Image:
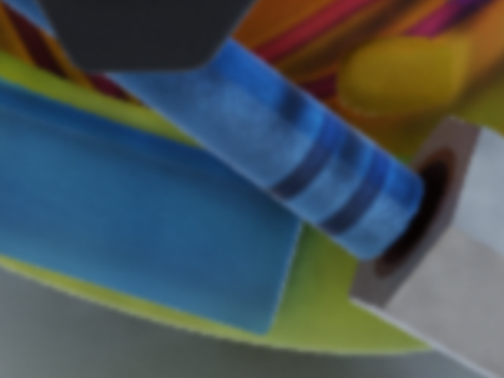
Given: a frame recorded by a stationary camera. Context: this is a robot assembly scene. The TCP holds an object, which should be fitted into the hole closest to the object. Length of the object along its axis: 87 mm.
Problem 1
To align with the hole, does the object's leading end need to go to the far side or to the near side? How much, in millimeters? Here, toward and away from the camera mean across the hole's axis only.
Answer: Far side, 0.5 mm
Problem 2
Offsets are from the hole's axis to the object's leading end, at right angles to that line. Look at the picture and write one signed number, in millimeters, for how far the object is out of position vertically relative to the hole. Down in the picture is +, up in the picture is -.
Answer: +1.5 mm
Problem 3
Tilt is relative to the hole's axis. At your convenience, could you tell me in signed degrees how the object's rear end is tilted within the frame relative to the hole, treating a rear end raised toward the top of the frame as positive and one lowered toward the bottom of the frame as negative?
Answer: +6°
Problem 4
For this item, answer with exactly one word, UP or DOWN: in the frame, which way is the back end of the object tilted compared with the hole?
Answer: UP
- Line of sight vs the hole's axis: 72 degrees
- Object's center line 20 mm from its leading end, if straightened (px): [194, 108]
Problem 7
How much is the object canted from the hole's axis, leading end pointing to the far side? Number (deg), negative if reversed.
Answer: 4
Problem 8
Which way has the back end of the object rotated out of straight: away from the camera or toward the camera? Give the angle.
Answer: Toward the camera, 4°
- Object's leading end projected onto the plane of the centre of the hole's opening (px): [407, 228]
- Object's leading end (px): [391, 219]
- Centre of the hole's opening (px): [413, 212]
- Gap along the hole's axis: 1.6 mm
